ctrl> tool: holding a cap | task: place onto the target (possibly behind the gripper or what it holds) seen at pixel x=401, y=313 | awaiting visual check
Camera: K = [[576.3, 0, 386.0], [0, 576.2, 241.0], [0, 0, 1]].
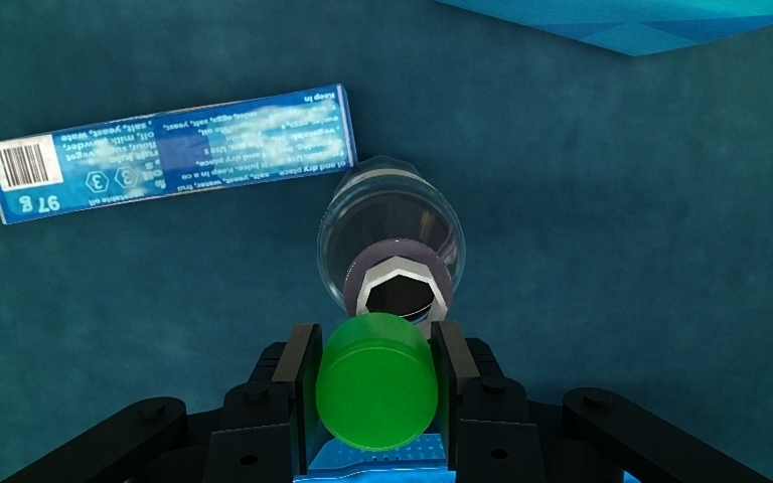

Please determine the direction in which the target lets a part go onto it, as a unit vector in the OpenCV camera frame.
[-0.03, -0.20, 0.98]

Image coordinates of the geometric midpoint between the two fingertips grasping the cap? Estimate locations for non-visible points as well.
[376, 365]

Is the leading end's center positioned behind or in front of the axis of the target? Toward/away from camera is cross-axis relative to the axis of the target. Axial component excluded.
behind

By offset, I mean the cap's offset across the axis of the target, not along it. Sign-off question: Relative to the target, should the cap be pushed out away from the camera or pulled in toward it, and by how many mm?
In toward the camera, 13.0 mm

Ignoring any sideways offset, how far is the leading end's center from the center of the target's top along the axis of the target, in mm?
3.2 mm

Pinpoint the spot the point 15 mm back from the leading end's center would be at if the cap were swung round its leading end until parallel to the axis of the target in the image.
[378, 388]

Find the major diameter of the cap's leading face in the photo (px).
111 px

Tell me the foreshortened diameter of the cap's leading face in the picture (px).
101 px

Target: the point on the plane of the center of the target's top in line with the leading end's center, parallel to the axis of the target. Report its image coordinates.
[377, 360]

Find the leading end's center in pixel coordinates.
[377, 364]

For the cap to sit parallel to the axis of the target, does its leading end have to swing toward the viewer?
no

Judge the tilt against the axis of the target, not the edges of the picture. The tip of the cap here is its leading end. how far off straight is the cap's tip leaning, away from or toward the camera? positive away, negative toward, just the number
-2.2°

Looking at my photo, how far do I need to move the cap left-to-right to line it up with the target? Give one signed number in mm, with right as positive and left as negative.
+8.2 mm

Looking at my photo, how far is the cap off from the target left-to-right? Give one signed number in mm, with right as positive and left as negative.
-8.2 mm
